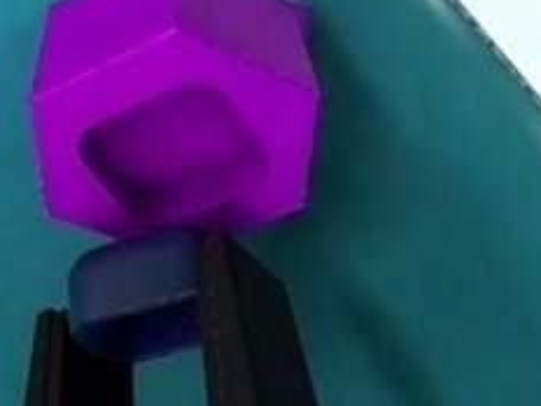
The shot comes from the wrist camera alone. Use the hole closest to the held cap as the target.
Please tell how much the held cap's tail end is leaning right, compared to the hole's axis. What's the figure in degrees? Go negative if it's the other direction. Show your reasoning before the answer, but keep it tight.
Leading end at (152, 254)
10 mm back along its center line: (159, 303)
If it were straight, that would be at (152, 297)
The difference has a component of 6.9 px right
At about 5.11 px/mm, that's 6.9 / 5.11 = 1.4 mm
Its tail end leans asin(1.4 / 10) = 8° that way, so its leading end points left
So: 8

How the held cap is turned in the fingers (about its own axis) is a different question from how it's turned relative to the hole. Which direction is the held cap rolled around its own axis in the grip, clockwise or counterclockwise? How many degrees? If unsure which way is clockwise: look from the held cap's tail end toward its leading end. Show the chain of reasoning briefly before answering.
Across its leading end, its midline runs from (90, 271) to (214, 237)
Square in the fingers, that would run from (100, 278) to (206, 229)
So it's rolled about 19° clockwise
So: Clockwise, 19 degrees

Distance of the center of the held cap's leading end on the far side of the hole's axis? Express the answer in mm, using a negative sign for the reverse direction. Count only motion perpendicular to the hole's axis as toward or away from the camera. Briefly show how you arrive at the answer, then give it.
Leading end at (152, 254), hole at (175, 159)
Gap along the axis ≈ 5.7 mm
Pushed straight in, it lands at (151, 232)
Its miss has a component of 71.5 px to the far side
Scale that way ≈ 3.35 px/mm
Offset = 71.5 / 3.35 = 21.3 mm
So: 21.3

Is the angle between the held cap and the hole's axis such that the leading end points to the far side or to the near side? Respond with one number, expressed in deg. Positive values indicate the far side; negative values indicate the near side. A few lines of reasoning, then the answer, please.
If it were straight, the held cap would be seen about 53° from end-on
It's seen about 67° from end-on
Its tail end leans 67 - 53 = 14° to the far side, so its leading end points to the near side
So: -14

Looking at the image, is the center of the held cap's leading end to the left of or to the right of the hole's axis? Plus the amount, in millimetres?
Left, 5.3 mm

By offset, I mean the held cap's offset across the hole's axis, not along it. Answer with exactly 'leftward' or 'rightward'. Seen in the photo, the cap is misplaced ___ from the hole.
leftward

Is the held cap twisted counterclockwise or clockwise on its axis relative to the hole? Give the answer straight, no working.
Clockwise

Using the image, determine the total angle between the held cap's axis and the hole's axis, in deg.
16 degrees
